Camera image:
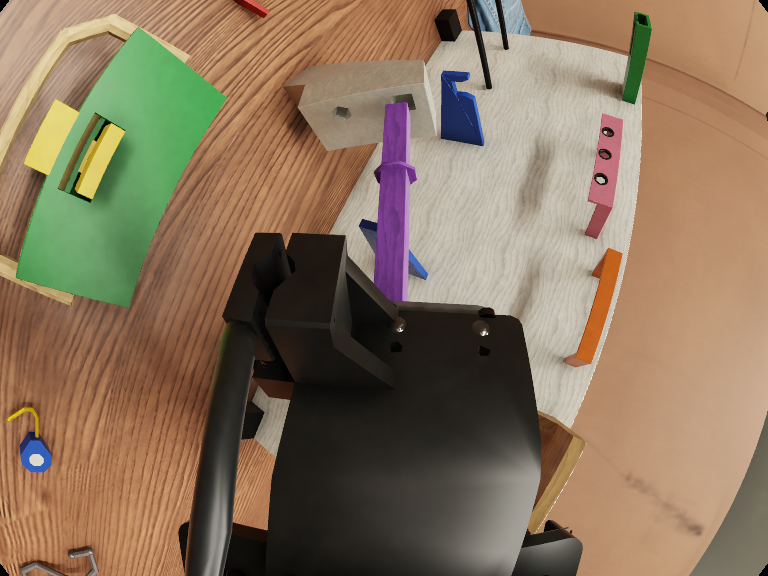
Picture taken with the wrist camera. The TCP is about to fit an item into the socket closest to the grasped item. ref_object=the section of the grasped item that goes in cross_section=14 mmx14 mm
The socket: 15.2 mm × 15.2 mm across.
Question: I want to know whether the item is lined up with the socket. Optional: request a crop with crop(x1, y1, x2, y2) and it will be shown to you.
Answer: crop(330, 60, 440, 170)
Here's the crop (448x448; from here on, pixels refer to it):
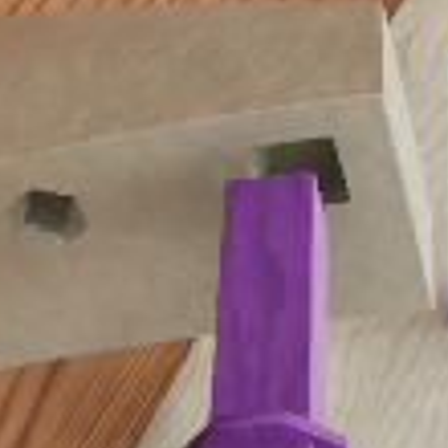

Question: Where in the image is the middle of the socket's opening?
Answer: (297, 175)

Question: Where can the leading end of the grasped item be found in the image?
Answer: (277, 205)

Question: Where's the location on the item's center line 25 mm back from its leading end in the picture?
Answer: (273, 313)

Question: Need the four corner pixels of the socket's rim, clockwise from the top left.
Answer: (240, 149), (332, 135), (351, 201), (263, 213)

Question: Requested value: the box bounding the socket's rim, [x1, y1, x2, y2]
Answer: [240, 135, 351, 213]

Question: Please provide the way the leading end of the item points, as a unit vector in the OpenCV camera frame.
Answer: [0.05, -0.96, 0.29]

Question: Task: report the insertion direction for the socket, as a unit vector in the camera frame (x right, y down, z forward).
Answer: [0.07, -0.96, 0.28]

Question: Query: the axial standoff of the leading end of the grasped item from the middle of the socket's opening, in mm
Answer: 8.3

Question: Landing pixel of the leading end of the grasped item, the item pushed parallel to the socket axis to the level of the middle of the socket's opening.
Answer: (279, 173)

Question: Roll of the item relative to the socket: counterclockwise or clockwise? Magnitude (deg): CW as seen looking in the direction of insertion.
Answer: 3.1 degrees clockwise

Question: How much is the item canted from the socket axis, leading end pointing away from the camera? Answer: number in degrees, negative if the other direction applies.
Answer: 0.4

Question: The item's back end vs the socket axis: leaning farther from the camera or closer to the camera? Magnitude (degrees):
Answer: 0.4 degrees closer

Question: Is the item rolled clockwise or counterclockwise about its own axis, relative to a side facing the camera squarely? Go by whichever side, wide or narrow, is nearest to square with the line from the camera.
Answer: Counterclockwise

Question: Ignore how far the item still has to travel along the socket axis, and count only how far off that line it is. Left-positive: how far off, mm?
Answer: 2.8 mm

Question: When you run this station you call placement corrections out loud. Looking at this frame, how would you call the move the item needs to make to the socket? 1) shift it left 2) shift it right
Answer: 2

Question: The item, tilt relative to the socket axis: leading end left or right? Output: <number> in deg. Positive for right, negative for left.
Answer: -1.1
